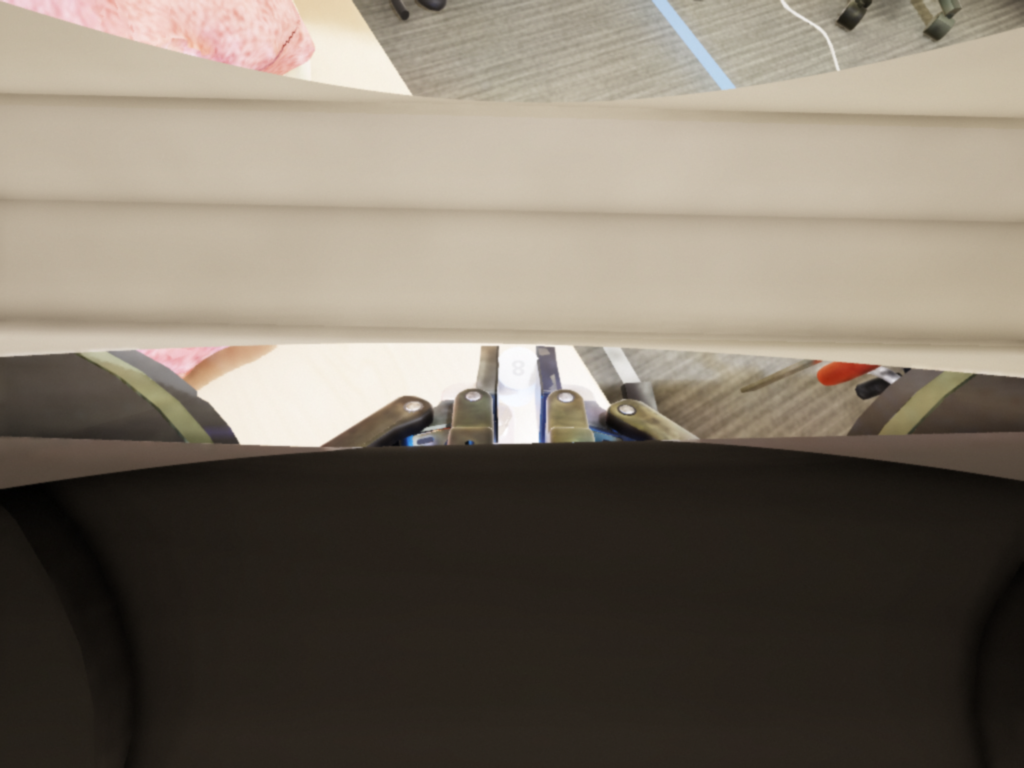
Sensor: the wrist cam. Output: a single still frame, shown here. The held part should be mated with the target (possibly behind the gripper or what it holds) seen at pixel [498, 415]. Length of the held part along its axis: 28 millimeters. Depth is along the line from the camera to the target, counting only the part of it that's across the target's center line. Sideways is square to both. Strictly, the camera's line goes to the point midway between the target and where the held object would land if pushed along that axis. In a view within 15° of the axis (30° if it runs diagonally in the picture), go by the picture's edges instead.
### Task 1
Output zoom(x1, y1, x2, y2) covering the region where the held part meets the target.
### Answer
zoom(450, 340, 580, 470)
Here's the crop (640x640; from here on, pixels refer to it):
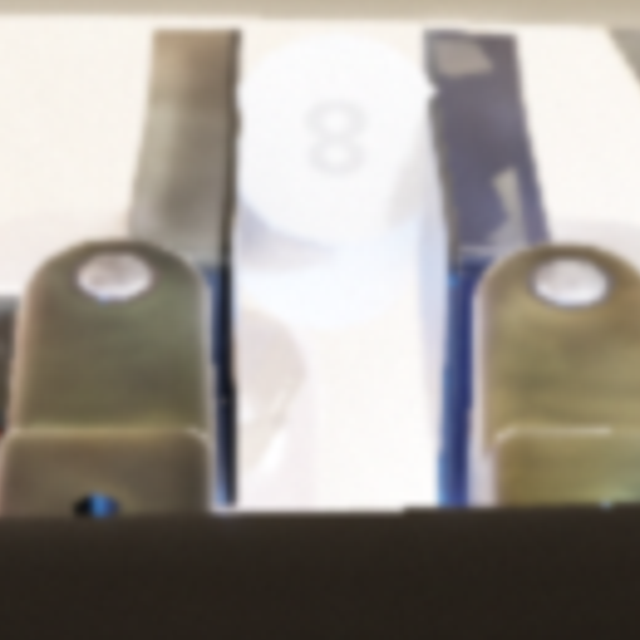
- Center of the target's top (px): [240, 370]
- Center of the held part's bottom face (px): [327, 228]
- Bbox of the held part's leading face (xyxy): [224, 130, 429, 329]
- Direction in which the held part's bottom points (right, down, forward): [-0.02, 0.25, 0.97]
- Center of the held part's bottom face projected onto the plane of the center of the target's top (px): [267, 332]
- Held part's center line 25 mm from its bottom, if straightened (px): [383, 129]
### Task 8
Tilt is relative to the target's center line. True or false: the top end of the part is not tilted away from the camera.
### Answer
True
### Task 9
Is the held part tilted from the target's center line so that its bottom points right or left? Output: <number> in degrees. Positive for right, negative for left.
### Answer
+6
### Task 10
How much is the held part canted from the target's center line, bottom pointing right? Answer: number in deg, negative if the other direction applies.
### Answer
+6
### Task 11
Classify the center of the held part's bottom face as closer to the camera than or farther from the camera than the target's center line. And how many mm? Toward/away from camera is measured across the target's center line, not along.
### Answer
Farther, 4.8 mm
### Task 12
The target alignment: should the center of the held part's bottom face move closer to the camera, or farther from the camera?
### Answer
Closer
